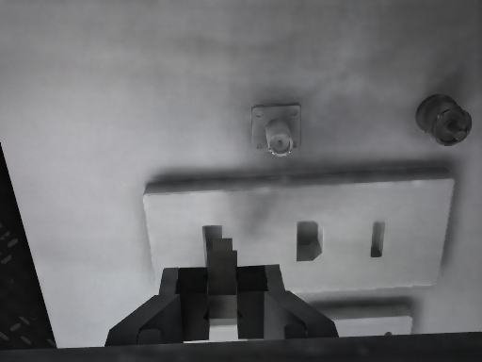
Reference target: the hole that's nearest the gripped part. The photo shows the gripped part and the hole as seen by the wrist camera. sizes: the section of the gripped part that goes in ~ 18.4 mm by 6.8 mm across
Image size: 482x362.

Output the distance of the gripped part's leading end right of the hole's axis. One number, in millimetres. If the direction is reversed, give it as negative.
3.7
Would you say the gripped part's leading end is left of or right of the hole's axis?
Right
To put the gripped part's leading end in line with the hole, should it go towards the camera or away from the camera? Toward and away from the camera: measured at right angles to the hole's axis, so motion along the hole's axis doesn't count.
Away
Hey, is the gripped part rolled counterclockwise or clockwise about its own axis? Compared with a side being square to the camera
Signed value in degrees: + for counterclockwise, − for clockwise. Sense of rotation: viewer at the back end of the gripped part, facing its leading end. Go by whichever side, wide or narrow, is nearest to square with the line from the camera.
1.5
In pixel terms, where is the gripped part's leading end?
(223, 259)
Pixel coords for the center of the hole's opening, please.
(213, 246)
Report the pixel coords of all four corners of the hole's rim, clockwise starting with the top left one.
(202, 226), (221, 225), (224, 266), (205, 267)
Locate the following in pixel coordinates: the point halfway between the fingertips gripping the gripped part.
(222, 281)
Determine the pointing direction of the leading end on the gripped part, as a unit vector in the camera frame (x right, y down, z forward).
[-0.03, -0.46, 0.89]
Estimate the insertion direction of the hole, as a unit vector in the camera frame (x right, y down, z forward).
[-0.03, -0.44, 0.90]
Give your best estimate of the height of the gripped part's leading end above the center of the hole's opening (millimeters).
13.0
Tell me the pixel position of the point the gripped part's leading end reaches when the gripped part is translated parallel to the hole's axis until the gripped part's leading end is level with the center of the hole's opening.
(223, 239)
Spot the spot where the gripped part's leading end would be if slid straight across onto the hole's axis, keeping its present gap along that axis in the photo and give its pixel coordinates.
(212, 266)
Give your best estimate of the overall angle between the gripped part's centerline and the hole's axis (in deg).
0.7
